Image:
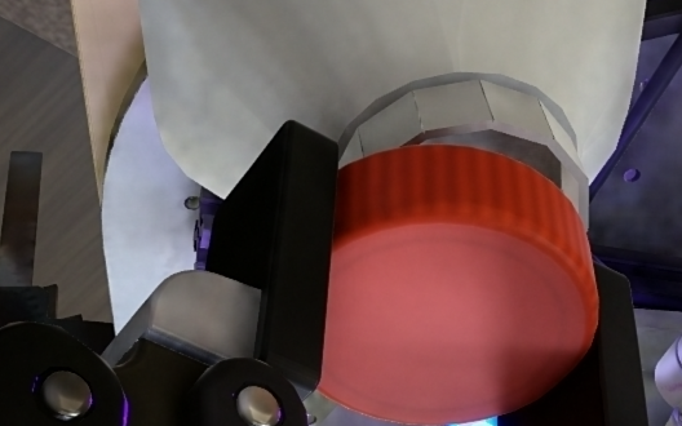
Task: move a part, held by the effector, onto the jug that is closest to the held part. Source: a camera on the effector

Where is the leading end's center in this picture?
x=433, y=254
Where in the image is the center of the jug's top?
x=466, y=226
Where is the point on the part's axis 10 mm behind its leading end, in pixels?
x=435, y=312
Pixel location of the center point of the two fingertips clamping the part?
x=423, y=237
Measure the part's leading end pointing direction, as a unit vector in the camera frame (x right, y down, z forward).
[0.01, -0.64, 0.77]
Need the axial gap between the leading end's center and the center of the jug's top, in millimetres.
4.7
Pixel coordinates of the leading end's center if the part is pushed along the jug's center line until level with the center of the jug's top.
x=427, y=231
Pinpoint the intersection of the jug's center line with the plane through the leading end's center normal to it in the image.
x=473, y=249
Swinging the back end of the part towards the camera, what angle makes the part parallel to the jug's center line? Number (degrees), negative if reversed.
+1
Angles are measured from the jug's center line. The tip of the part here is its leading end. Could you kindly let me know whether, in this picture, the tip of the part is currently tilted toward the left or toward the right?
The tip is tilted toward the right.
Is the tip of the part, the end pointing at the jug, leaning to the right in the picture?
Yes
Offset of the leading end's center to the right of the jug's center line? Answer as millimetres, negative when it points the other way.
-5.2
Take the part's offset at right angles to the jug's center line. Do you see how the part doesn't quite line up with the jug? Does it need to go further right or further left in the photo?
It needs to go further right.
